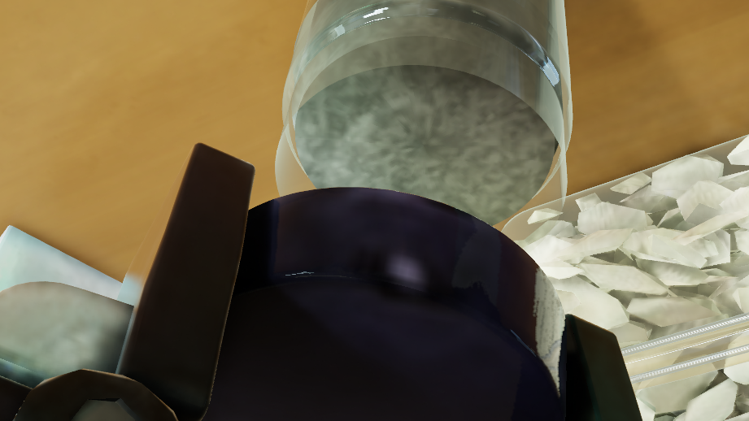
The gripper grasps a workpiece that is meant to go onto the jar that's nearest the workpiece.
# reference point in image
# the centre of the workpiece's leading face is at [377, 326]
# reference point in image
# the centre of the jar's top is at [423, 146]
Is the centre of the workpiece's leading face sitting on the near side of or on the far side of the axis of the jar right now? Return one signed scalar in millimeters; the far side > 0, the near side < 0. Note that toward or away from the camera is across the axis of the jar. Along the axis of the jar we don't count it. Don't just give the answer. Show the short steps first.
Leading end at [377, 326], jar at [423, 146]
Gap along the axis ≈ 30.6 mm
Pushed straight on, it lands at [398, 160]
Its miss has a component of 16.5 px to the far side
Scale that way ≈ 5.39 px/mm
Offset = 16.5 / 5.39 = 3.1 mm
Answer: 3.1

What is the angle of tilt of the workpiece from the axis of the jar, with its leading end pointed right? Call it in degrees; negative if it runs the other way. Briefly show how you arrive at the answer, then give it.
Leading end at [377, 326]
10 mm back along its center line: [363, 394]
If it were straight, that would be at [368, 395]
The difference has a component of 4.9 px left
At about 8.97 px/mm, that's 4.9 / 8.97 = 0.5 mm
Its back end leans asin(0.5 / 10) = 3° that way, so its leading end points right
Answer: 3

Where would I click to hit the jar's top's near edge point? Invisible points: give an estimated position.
[437, 36]

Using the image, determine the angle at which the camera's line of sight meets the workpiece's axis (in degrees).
50 degrees

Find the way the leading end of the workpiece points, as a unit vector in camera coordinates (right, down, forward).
[0.13, -0.66, 0.74]

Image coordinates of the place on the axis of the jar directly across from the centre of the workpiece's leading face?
[407, 312]
